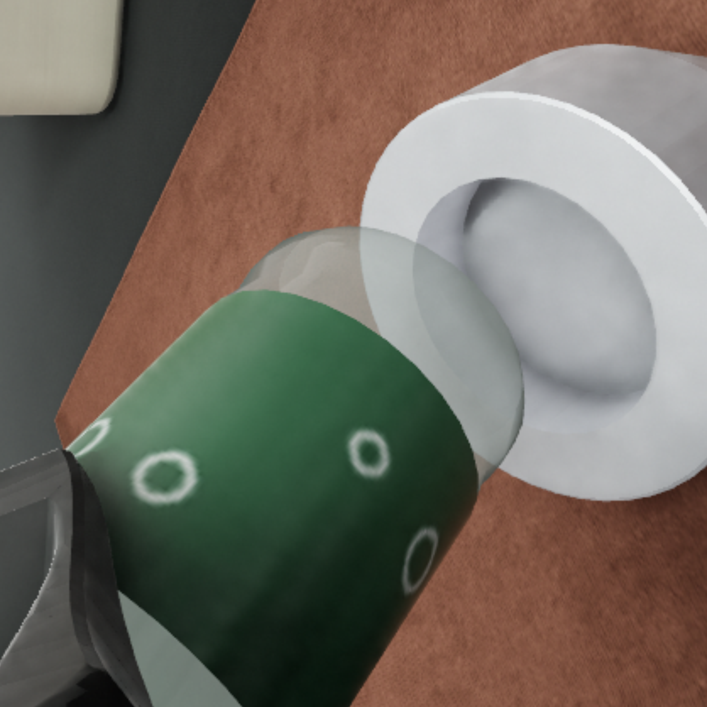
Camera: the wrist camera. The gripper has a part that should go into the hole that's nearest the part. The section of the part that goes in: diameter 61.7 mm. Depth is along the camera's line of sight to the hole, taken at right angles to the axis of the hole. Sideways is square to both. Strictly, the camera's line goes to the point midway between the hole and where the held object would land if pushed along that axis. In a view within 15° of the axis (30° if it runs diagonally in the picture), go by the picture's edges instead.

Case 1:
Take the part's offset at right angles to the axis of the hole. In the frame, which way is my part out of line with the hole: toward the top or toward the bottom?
top

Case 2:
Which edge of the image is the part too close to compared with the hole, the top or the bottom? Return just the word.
top

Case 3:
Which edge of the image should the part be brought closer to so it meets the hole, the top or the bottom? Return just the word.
bottom

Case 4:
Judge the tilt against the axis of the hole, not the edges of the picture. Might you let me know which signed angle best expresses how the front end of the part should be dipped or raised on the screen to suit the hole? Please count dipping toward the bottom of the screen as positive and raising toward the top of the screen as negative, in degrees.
+13.8°

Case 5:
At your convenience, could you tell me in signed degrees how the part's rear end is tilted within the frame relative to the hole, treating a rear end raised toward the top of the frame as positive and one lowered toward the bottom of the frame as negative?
-13.8°

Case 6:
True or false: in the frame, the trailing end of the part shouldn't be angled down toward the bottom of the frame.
True
